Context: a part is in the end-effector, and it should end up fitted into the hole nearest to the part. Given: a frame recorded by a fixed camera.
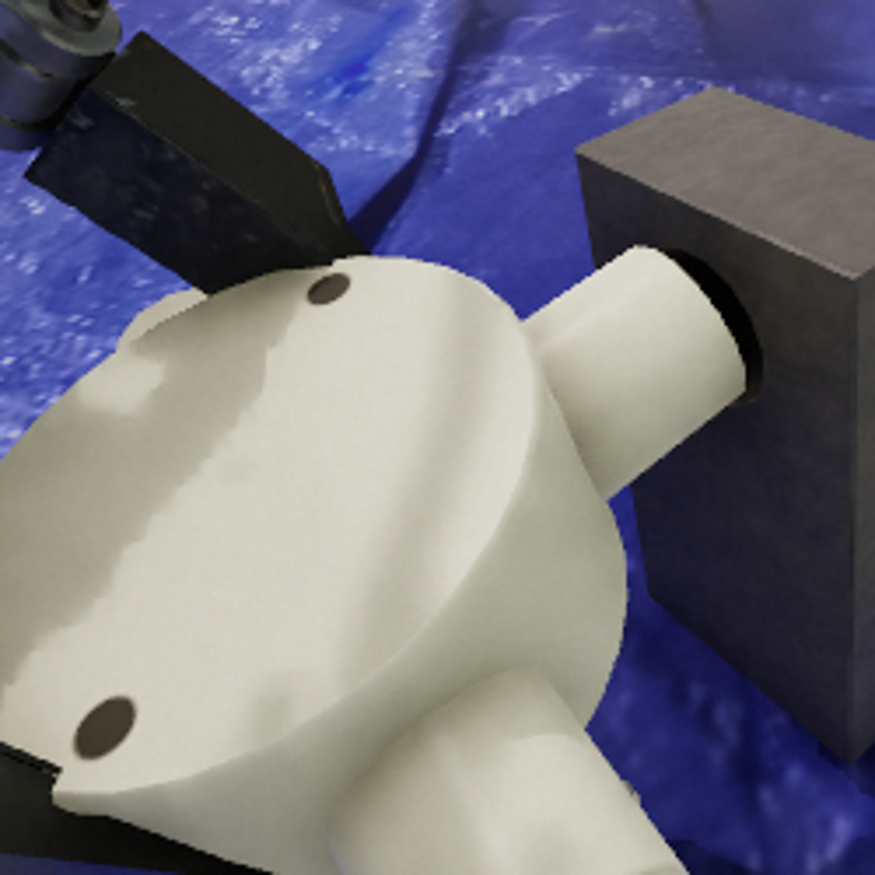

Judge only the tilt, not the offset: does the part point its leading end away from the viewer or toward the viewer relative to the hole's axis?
Toward
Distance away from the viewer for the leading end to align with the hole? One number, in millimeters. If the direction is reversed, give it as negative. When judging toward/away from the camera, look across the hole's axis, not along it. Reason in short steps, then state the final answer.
Leading end at x=688, y=320, hole at x=700, y=329
Gap along the axis ≈ 4.8 mm
Pushed straight in, it lands at x=714, y=305
Its miss has a component of 24.7 px toward the viewer
Scale that way ≈ 3.74 px/mm
Offset = 24.7 / 3.74 = 6.6 mm
=> +6.6
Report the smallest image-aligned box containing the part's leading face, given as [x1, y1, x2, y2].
[632, 244, 747, 395]
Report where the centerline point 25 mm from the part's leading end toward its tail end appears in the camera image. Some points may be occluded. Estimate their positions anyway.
x=538, y=430
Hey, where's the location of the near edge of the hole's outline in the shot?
x=743, y=304
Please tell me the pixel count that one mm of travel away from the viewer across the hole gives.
3.6
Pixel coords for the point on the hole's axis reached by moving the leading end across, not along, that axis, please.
x=675, y=345
